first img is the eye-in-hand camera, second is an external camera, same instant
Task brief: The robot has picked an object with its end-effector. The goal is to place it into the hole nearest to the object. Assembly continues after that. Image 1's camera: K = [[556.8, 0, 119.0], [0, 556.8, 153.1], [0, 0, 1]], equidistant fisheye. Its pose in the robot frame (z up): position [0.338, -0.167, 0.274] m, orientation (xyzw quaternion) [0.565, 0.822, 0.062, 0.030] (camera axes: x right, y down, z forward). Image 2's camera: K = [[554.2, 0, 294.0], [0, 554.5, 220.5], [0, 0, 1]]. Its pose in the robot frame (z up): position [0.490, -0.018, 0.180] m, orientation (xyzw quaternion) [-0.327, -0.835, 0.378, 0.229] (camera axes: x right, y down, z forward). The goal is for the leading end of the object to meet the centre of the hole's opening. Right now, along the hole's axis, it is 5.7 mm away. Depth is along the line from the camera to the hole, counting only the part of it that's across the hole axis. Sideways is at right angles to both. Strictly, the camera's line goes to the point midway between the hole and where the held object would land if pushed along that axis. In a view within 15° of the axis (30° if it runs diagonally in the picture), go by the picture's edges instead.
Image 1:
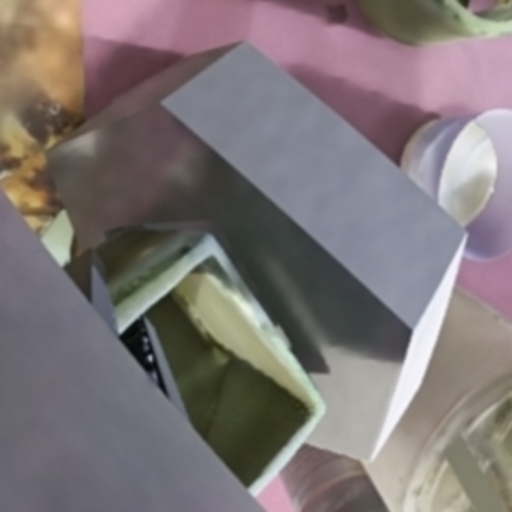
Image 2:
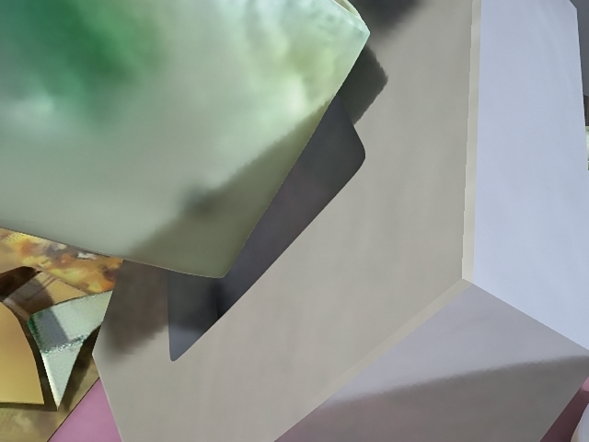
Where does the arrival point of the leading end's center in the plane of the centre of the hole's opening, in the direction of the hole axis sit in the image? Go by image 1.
(229, 299)
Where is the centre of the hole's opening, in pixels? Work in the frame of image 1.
(202, 310)
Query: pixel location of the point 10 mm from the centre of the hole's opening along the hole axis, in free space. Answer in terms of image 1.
(184, 329)
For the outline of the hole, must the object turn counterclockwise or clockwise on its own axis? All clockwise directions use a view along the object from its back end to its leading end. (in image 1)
Clockwise
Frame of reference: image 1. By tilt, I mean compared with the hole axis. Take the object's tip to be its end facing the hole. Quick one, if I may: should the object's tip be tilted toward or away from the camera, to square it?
Away
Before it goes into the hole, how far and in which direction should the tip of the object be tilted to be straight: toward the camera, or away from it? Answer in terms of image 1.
8° away from the camera
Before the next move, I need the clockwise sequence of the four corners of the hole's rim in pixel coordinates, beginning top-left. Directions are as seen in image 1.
(97, 227), (215, 218), (323, 400), (194, 367)
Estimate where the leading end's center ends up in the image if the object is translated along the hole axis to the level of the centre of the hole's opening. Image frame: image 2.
(281, 113)
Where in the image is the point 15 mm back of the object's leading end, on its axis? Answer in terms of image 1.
(184, 343)
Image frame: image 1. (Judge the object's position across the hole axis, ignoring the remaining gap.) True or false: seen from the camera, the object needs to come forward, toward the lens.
False
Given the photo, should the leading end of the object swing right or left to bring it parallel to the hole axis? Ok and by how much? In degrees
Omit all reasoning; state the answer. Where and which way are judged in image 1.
3 degrees left
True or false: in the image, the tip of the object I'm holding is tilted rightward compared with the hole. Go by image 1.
True
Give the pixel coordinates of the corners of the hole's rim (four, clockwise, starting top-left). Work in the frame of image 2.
(301, 17), (372, 164), (166, 372), (167, 187)
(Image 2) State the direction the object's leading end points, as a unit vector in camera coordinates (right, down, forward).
[0.84, 0.28, 0.46]
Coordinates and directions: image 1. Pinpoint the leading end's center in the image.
(218, 311)
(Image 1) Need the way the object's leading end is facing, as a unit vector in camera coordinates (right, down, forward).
[0.75, -0.57, 0.33]
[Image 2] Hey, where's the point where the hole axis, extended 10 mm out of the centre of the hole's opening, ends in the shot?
(208, 163)
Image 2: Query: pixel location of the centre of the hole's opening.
(239, 179)
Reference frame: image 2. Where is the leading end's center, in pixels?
(264, 102)
